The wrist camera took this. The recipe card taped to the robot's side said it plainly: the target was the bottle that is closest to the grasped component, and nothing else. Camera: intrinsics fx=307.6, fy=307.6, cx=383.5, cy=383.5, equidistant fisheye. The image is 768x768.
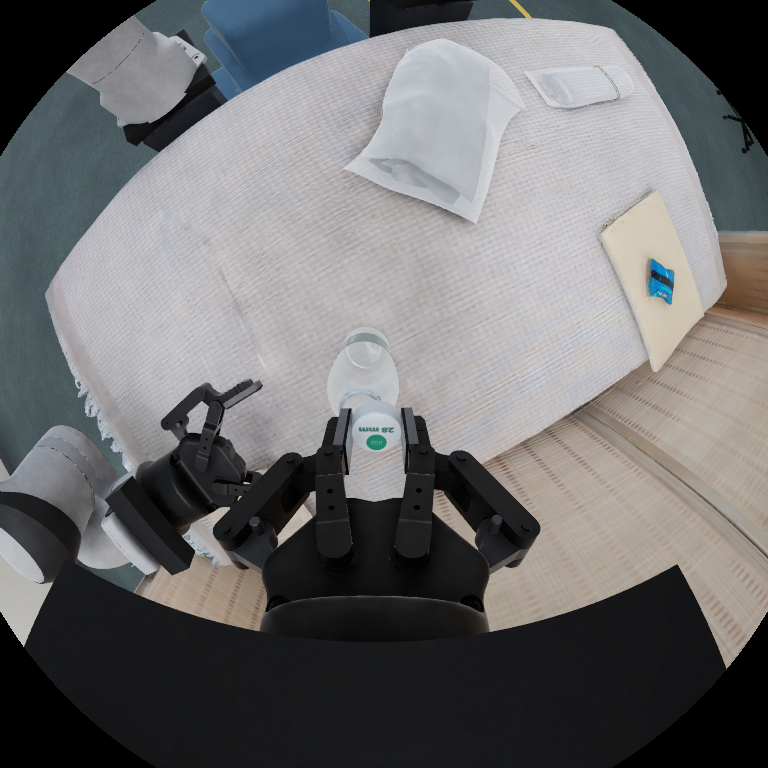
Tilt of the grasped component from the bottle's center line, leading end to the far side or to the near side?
near side
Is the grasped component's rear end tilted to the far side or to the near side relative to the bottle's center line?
far side
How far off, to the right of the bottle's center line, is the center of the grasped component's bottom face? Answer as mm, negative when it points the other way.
10.3
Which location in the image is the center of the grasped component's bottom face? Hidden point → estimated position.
[376, 420]
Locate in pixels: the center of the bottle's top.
[360, 420]
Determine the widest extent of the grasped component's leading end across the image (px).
49 px
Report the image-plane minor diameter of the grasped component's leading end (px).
40 px
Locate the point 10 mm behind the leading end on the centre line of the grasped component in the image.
[376, 430]
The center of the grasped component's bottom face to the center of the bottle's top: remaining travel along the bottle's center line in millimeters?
4.8 mm
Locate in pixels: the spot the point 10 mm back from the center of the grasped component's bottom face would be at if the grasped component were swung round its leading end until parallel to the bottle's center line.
[377, 427]
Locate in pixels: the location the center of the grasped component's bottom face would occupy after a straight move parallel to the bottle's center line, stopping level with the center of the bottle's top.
[376, 417]
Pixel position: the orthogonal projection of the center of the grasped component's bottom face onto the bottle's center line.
[360, 423]
